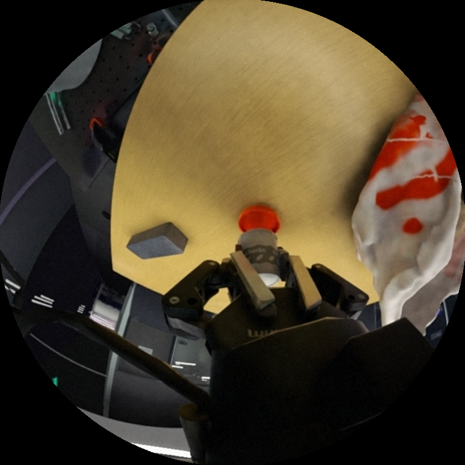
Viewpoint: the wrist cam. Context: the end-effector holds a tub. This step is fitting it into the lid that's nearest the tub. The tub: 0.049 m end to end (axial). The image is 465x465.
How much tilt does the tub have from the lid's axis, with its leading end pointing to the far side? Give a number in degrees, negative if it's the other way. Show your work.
If it were straight, the tub would be seen about 53° from end-on
It's seen about 52° from end-on
Its back end leans 53 - 52 = 1° to the near side, so its leading end points to the far side
Answer: 1
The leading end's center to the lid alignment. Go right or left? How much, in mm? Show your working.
Leading end at (257, 241), lid at (259, 225)
Gap along the axis ≈ 23.6 mm
Pushed straight in, it lands at (258, 226)
Its miss has a component of 0.7 px left
Scale that way ≈ 0.81 px/mm
Offset = 0.7 / 0.81 = 0.9 mm
Answer: Right, 0.9 mm
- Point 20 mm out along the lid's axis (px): (258, 238)
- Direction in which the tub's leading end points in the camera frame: [0.01, -0.75, 0.66]
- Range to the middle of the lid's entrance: 19.8 cm
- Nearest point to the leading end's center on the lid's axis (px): (258, 241)
